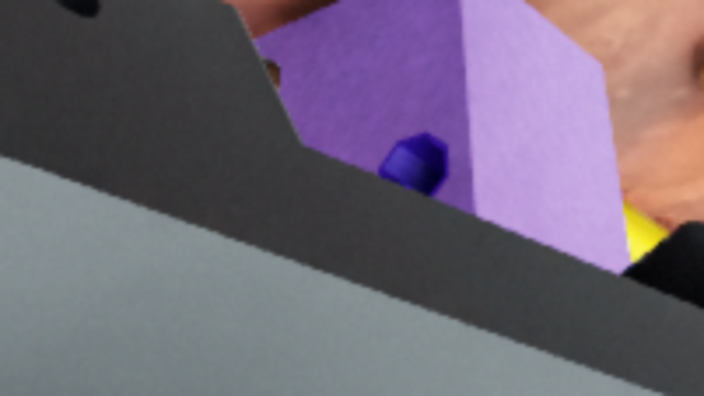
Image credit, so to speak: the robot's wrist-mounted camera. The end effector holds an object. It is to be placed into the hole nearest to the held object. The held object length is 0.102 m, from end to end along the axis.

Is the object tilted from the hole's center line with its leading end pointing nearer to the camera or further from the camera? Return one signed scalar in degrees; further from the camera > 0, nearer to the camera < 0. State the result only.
-5
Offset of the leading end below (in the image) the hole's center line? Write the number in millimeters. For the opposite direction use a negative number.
2.3
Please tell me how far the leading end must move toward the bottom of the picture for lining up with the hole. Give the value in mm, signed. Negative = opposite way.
-2.3
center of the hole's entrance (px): (413, 171)
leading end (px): (261, 87)
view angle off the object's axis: 57°
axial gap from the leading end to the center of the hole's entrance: 28.4 mm
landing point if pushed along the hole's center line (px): (404, 186)
